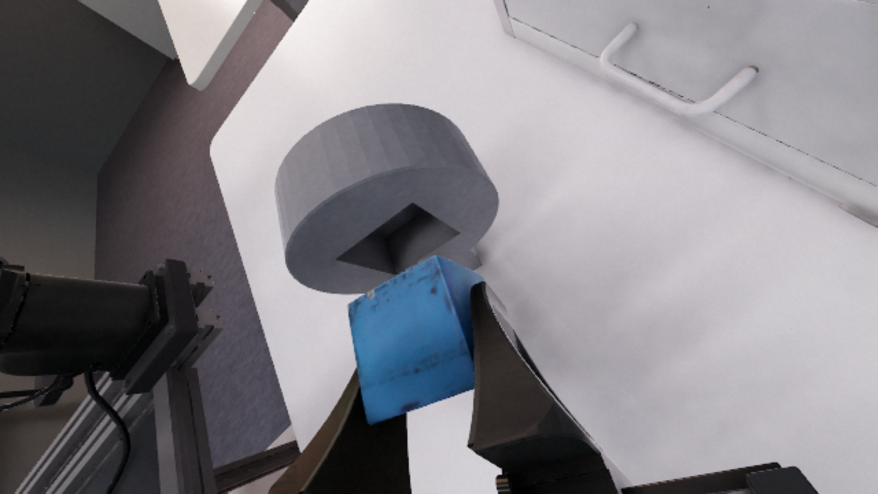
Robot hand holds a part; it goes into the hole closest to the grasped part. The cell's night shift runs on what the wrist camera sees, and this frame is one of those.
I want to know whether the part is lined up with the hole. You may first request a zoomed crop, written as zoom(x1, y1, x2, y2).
zoom(200, 120, 530, 450)
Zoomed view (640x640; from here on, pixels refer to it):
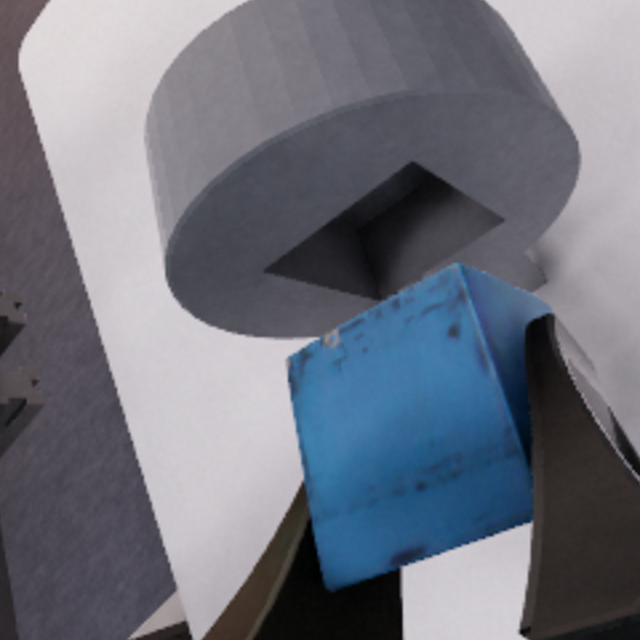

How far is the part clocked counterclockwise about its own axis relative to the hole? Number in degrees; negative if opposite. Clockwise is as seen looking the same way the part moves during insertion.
0

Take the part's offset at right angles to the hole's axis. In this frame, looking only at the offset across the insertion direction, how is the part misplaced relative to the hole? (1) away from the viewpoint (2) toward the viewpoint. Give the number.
2

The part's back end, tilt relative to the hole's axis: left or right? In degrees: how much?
Left, 4°

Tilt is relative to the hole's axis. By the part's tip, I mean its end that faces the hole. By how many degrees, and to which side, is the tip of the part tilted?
4° to the right

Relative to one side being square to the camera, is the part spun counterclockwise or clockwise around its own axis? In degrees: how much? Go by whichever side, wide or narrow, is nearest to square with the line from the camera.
Counterclockwise, 29°
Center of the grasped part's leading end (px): [426, 326]
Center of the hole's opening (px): [394, 243]
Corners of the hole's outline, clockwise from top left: [261, 271], [412, 160], [506, 220], [381, 301]
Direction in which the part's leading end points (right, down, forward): [-0.30, -0.85, 0.44]
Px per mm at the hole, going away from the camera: 1.7
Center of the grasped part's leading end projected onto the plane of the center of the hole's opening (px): [390, 229]
